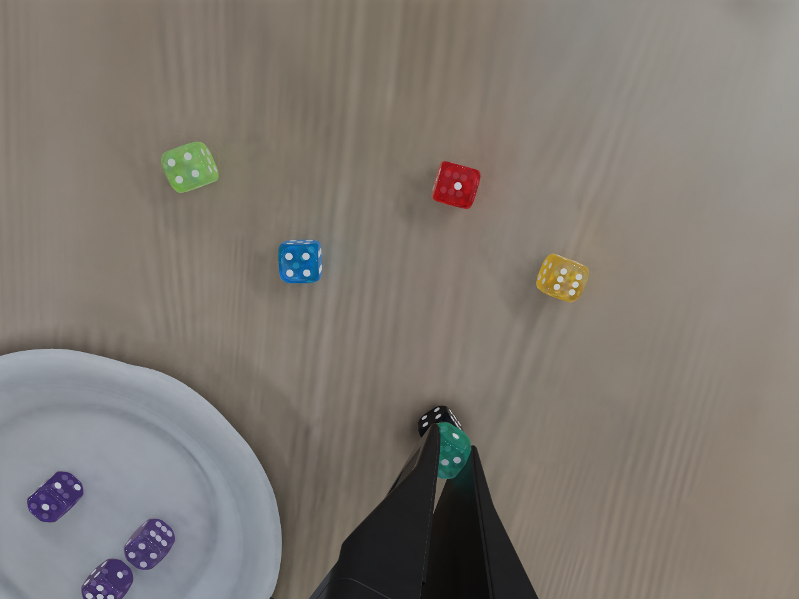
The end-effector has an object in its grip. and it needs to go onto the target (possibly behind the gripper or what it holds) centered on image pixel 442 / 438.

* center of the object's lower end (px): (445, 439)
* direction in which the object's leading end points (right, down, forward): [0.07, -0.34, 0.94]
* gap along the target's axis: 9.4 mm

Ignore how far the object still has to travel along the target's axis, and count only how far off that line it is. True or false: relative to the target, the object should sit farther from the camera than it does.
True

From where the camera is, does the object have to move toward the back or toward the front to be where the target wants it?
back

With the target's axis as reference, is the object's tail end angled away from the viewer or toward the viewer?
away

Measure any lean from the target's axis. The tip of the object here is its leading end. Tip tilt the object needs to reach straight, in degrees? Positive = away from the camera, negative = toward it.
+4.4°
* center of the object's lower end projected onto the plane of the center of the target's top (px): (442, 426)
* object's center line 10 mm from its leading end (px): (445, 455)

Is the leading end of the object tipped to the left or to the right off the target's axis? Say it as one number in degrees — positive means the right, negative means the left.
6.3

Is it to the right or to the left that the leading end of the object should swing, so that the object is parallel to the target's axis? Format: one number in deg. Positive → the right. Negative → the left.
-6.3
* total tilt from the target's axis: 7.6 degrees
